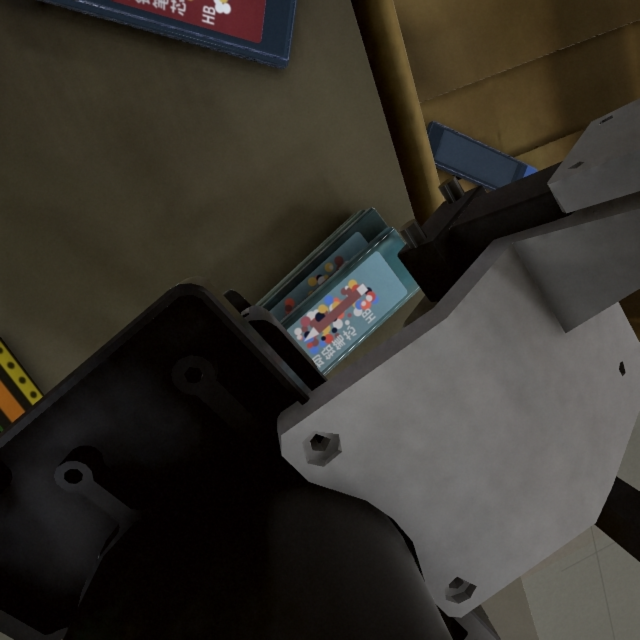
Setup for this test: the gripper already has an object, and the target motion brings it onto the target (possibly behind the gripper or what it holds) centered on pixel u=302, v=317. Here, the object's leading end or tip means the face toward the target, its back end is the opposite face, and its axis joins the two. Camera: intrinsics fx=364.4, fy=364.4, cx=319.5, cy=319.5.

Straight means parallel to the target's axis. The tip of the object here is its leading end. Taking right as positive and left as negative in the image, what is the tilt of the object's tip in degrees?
-3°
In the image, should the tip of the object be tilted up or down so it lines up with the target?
up
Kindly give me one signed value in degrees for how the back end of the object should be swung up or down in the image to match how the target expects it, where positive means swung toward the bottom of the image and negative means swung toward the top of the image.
+3°
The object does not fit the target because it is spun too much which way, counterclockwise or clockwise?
clockwise
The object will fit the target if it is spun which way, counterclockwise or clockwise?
counterclockwise
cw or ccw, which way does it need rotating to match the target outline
ccw
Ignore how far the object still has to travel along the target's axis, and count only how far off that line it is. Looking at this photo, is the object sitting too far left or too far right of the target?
It's sitting too far right.
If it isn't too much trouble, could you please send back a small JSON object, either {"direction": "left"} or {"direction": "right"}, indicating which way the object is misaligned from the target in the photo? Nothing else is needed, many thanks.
{"direction": "right"}
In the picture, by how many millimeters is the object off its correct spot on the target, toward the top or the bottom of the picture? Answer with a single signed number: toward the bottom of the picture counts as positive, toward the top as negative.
+7.6 mm
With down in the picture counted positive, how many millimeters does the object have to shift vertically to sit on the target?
-7.6 mm
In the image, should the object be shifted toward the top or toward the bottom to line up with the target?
Toward the top
